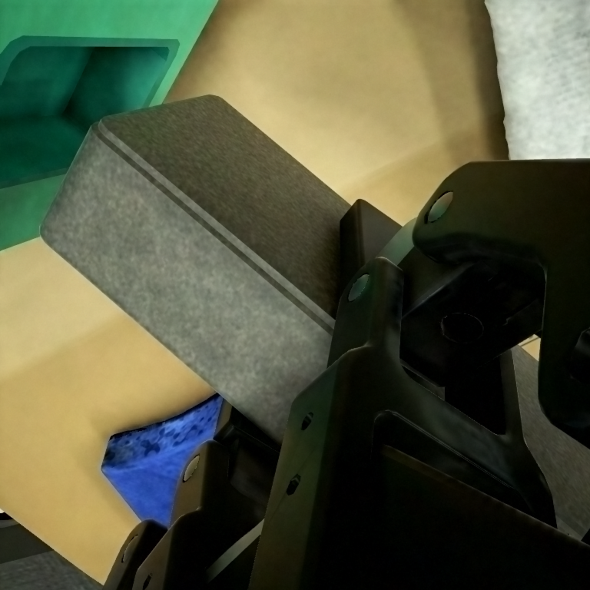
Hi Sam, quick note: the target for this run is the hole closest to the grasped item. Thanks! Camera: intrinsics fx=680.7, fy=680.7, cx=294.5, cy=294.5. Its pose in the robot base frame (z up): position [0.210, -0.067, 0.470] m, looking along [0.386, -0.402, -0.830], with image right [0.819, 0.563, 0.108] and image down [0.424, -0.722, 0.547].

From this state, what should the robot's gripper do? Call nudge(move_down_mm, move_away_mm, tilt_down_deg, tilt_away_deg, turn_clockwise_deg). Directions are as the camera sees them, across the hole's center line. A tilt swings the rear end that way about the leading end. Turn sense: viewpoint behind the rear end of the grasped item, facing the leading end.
nudge(0.2, -0.1, 0, -2, 1)
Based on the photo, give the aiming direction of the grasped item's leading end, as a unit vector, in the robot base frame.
[-0.89, 0.01, -0.46]
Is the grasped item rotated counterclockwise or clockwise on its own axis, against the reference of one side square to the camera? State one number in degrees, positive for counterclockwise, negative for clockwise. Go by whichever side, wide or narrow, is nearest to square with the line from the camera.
28
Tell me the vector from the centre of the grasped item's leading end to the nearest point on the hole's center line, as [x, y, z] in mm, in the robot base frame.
[-0.1, -0.1, 0.1]
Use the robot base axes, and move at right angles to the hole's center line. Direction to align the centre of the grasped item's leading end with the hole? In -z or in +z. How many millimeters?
0.1 mm +z
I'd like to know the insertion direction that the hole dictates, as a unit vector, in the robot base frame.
[-0.88, 0.00, -0.48]
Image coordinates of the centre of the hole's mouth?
(77,112)
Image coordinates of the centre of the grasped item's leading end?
(130,154)
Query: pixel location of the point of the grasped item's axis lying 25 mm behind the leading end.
(219,228)
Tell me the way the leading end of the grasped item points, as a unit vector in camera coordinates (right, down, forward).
[-0.77, -0.64, 0.03]
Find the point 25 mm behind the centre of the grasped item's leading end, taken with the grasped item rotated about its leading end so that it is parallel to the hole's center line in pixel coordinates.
(218,227)
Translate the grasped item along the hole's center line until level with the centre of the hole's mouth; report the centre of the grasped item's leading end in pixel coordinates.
(78,111)
